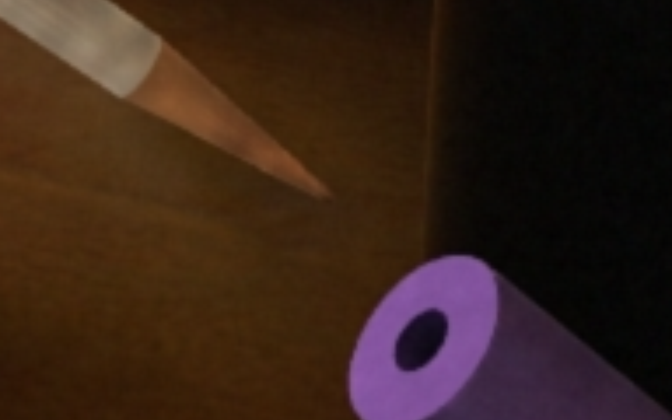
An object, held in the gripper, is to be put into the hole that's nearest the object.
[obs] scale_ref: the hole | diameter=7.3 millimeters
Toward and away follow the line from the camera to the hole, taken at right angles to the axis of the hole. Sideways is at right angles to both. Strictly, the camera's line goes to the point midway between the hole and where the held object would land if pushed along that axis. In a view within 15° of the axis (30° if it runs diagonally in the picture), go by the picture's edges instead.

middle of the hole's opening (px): (420,339)
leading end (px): (334,200)
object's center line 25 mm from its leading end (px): (95,35)
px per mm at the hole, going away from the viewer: 5.7
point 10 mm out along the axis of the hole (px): (353,291)
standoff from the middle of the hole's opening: 19.6 mm
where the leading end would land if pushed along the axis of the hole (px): (471,307)
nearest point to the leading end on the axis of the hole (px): (281,239)
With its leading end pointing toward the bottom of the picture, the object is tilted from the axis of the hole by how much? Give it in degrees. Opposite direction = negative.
-2.8
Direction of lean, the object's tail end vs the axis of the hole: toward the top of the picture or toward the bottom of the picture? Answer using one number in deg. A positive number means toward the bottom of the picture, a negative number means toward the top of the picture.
+2.8
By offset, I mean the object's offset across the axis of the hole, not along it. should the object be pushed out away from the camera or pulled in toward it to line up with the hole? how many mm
pushed out away from the camera, 3.6 mm
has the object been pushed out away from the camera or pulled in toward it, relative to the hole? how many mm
pulled in toward the camera, 3.6 mm
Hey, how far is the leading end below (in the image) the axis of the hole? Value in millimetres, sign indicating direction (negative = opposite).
-5.8
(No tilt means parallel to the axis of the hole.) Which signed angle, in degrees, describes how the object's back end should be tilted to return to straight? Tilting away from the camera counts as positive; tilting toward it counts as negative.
-3.1°
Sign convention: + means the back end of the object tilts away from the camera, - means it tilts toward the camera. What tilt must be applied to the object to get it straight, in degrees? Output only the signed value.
-3.1
